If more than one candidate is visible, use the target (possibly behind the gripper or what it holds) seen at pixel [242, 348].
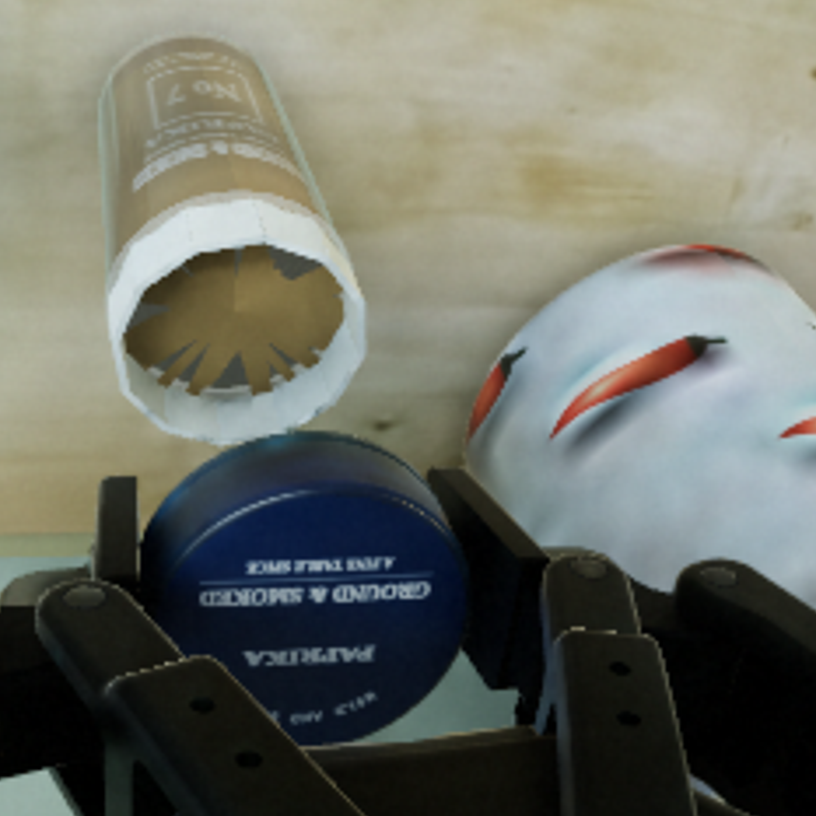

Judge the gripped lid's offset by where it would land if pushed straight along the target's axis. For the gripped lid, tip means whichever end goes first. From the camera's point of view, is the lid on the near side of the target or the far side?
The far side.
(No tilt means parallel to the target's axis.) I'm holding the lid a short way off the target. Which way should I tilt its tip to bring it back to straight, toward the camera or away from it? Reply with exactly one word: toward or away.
toward
